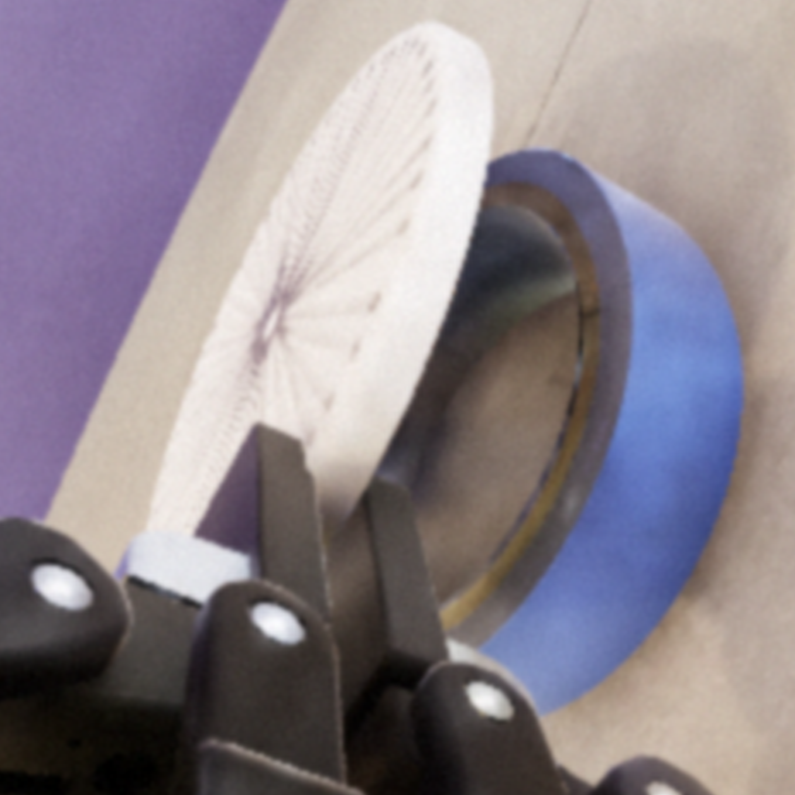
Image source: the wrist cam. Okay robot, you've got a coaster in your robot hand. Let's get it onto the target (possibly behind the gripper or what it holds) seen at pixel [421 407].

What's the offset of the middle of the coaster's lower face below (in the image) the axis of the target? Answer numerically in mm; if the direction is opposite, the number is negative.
-2.2
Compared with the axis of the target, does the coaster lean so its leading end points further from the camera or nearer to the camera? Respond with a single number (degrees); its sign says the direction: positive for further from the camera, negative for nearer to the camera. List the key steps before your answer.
Leading end at [316, 344]
10 mm back along its center line: [257, 318]
If it were straight, that would be at [261, 319]
The difference has a component of 4.3 px further from the camera
At about 2.42 px/mm, that's 4.3 / 2.42 = 1.8 mm
Its rear end leans asin(1.8 / 10) = 10° that way, so its leading end points nearer to the camera
So: -10
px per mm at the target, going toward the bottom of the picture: 6.1
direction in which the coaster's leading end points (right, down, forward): [0.88, 0.40, 0.28]
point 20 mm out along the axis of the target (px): [321, 362]
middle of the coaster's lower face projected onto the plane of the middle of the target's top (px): [432, 398]
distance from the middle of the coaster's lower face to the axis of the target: 2.8 mm
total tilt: 10 degrees
